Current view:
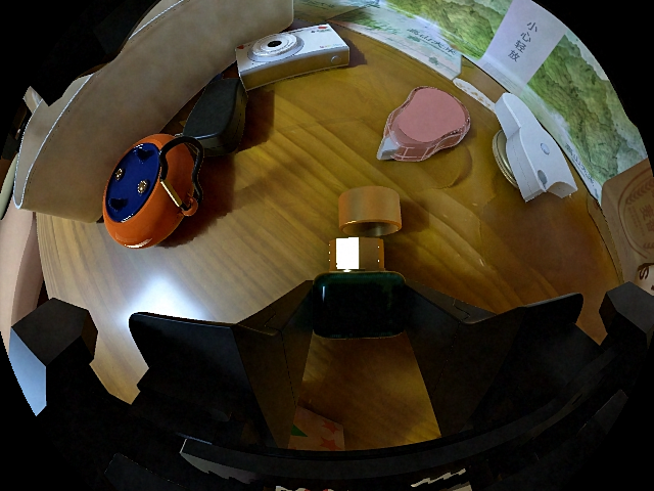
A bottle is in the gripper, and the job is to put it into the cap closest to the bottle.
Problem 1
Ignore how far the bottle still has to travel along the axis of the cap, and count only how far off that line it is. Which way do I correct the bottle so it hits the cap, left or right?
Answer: right

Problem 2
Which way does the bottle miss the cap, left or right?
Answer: left

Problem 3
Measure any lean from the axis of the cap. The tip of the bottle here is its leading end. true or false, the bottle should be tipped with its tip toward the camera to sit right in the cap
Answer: false

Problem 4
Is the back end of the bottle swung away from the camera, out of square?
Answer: Yes
